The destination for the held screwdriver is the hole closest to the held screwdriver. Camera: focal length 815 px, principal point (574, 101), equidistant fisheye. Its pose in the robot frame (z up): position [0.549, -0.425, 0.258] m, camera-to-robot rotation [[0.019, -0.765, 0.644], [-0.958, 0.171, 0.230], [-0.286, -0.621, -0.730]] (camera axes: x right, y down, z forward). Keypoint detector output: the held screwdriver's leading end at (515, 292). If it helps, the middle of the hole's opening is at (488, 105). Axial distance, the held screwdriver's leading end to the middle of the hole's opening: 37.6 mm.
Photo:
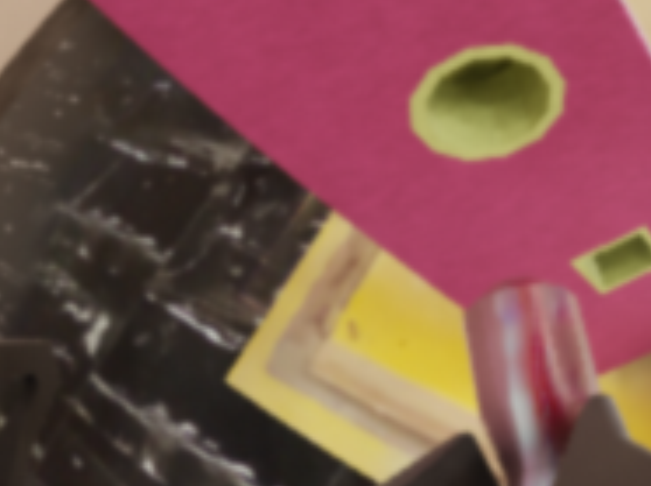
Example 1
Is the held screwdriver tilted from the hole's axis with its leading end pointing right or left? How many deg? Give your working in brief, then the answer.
Leading end at (515, 292)
20 mm back along its center line: (537, 394)
If it were straight, that would be at (540, 390)
The difference has a component of 4.4 px left
At about 5.95 px/mm, that's 4.4 / 5.95 = 0.7 mm
Its rear end leans asin(0.7 / 20) = 2° that way, so its leading end points right
Answer: 2° right
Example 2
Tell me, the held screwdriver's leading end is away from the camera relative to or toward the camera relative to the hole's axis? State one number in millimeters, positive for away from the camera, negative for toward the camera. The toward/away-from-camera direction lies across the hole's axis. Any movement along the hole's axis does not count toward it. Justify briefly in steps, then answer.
Leading end at (515, 292), hole at (488, 105)
Gap along the axis ≈ 37.6 mm
Pushed straight in, it lands at (478, 142)
Its miss has a component of 33.5 px away from the camera
Scale that way ≈ 3.35 px/mm
Offset = 33.5 / 3.35 = 10.0 mm
Answer: 10.0
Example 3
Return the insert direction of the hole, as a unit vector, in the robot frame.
[0.96, 0.28, 0.00]
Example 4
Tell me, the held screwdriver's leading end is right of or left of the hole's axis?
Left
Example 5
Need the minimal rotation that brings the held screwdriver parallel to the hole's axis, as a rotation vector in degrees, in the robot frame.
[-1, 4, 3]
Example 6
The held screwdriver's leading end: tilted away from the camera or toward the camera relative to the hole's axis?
Toward
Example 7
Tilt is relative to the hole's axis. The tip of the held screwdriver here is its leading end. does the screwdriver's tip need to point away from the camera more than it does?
yes
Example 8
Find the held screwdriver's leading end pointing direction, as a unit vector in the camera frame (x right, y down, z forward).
[-0.22, -0.75, 0.62]
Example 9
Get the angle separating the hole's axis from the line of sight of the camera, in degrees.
45
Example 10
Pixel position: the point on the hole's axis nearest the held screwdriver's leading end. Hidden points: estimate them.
(528, 257)
